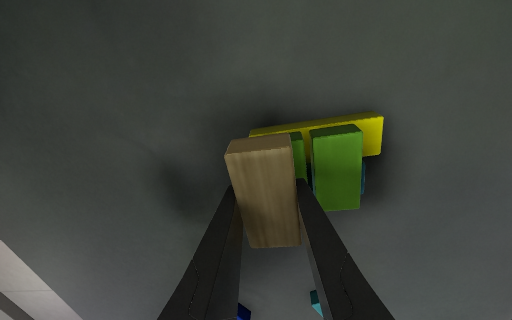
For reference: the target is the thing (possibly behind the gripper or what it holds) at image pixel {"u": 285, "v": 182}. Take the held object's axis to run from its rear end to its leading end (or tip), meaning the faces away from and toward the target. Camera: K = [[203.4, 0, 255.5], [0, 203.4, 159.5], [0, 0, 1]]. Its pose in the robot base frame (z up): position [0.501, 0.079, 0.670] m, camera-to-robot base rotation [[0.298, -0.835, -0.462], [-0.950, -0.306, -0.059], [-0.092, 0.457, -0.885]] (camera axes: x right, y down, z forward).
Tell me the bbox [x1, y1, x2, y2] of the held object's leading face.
[230, 130, 299, 226]

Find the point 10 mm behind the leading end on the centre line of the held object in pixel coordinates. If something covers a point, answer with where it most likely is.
(267, 198)

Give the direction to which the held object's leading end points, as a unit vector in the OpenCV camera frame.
[0.08, -0.50, 0.86]

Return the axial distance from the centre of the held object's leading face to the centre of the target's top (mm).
25

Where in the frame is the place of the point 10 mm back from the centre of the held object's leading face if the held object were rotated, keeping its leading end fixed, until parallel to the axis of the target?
(267, 197)

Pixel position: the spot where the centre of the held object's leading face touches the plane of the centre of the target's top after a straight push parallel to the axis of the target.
(270, 162)

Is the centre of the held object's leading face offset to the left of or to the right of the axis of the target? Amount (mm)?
10 mm left

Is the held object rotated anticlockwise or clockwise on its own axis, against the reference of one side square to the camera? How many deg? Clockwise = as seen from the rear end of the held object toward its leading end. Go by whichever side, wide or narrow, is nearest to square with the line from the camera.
10° anticlockwise

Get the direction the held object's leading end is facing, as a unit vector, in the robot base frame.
[0.04, 0.03, -1.00]

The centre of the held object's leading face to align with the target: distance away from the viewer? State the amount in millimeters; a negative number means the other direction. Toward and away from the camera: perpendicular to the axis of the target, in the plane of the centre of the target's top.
14

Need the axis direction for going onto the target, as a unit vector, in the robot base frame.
[0.00, 0.00, -1.00]

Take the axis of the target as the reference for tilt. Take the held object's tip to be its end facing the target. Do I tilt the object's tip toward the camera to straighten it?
No.

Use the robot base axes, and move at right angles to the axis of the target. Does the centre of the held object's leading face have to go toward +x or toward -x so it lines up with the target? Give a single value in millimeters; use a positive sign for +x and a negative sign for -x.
-10
